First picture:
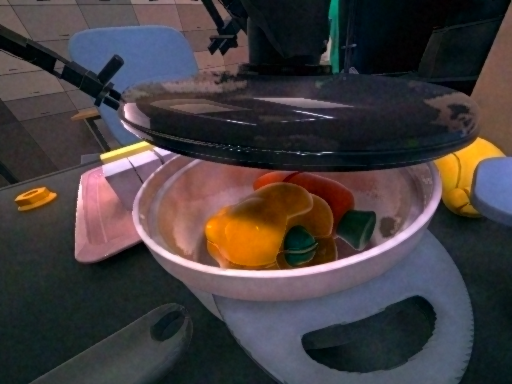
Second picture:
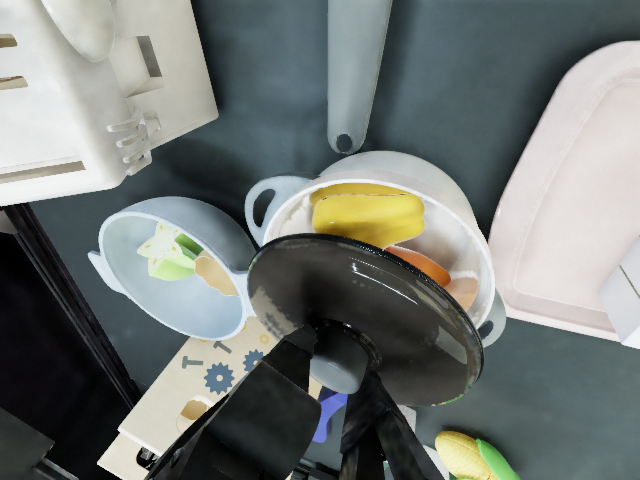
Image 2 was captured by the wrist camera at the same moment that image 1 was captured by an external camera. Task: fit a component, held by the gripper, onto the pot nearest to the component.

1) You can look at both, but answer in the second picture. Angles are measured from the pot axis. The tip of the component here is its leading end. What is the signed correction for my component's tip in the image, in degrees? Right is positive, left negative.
-6.2°
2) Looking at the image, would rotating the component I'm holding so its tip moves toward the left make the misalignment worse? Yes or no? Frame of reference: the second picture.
No
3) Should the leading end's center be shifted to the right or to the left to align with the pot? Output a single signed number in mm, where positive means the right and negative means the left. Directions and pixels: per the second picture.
+0.7
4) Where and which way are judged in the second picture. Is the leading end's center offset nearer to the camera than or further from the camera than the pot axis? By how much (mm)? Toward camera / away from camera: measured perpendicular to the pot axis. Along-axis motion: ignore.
further, 8.6 mm
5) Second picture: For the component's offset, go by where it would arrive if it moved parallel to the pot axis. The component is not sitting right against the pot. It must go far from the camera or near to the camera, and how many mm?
Near to the camera, by 8.6 mm.
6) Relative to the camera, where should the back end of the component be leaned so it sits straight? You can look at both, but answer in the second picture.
Toward the camera
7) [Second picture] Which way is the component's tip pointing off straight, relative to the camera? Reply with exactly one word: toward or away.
toward
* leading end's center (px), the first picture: (282,107)
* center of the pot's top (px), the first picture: (269,158)
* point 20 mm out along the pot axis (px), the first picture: (264,111)
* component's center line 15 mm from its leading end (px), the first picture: (286,63)
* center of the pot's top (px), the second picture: (365,284)
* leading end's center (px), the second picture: (351,324)
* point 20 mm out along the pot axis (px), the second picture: (356,313)
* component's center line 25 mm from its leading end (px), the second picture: (330,371)
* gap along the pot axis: 19.8 mm
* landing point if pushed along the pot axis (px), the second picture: (360,295)
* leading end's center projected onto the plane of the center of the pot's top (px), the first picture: (285,152)
